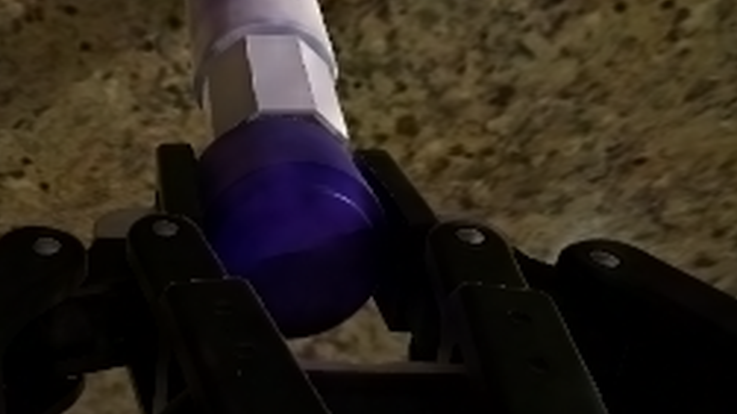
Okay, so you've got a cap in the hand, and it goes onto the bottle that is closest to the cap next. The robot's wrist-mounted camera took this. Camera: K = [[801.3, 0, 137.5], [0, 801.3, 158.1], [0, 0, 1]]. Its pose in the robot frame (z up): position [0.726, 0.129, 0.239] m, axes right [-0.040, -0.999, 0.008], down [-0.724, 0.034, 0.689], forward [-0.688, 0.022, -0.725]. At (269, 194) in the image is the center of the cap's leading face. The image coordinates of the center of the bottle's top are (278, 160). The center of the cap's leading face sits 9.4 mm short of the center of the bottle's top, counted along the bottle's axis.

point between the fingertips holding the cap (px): (267, 182)
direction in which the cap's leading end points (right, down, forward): [-0.02, -0.38, 0.93]
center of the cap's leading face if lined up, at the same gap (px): (284, 191)
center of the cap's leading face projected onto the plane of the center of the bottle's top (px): (263, 164)
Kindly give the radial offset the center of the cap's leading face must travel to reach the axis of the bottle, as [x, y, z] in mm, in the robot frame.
[0.8, -3.2, 0.0]
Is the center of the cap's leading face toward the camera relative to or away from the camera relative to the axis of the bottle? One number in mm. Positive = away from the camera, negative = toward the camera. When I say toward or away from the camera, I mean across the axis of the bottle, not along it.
+0.1
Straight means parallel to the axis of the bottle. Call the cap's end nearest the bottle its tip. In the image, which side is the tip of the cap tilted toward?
Left
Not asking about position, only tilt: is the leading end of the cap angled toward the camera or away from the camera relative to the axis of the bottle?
away
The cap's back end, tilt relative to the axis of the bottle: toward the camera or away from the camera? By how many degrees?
toward, 21 degrees
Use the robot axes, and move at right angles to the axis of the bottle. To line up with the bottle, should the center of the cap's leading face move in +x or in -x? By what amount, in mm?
+x, 0.8 mm
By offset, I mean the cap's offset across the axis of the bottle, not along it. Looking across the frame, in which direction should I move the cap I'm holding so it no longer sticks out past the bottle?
To the right.
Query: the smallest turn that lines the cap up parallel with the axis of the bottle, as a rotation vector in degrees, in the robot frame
[-2, -21, 0]
